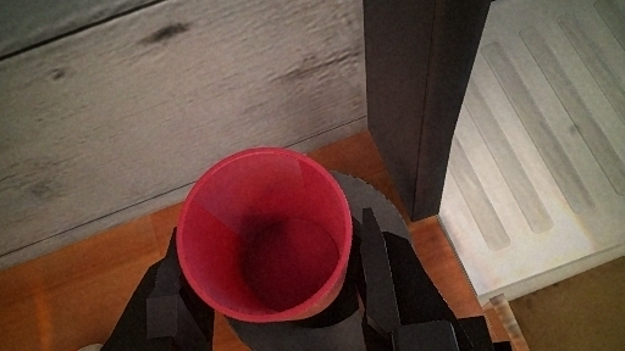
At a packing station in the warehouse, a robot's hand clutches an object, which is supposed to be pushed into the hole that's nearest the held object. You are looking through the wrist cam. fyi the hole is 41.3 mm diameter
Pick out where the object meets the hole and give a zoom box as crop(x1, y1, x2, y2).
crop(150, 81, 420, 351)
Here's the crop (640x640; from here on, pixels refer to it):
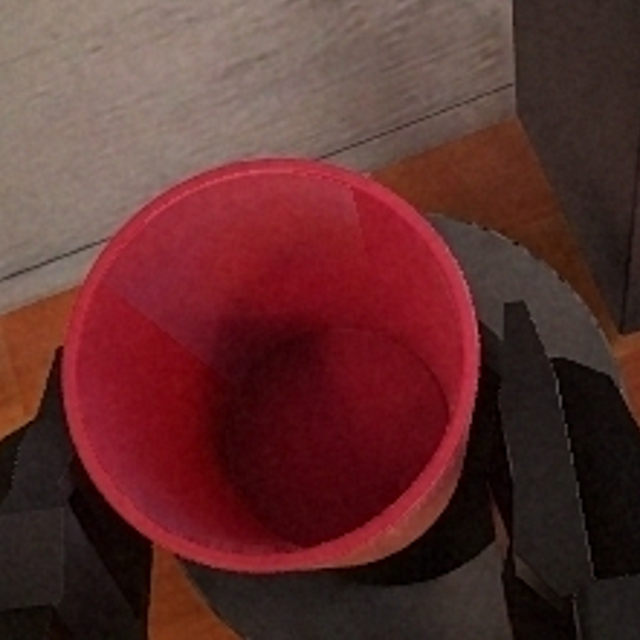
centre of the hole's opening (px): (387, 433)
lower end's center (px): (340, 438)
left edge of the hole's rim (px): (239, 436)
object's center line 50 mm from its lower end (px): (275, 364)
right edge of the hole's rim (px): (537, 430)
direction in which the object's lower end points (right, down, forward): [0.10, 0.30, 0.95]
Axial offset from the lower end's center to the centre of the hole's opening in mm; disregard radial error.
Hard to tell from nearly end-on: about 0 to 17 mm. A look from the side would settle it.
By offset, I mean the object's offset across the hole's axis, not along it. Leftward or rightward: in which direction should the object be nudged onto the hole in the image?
Rightward
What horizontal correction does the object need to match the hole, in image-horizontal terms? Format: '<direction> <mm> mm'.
right 6 mm
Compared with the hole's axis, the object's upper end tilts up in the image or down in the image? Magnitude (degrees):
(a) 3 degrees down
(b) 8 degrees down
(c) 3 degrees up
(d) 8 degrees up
a
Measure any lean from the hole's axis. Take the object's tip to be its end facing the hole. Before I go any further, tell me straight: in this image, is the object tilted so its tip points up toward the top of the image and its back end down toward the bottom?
Yes
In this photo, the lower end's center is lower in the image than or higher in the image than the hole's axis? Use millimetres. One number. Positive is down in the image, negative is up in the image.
2
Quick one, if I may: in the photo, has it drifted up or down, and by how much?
Down, 2 mm
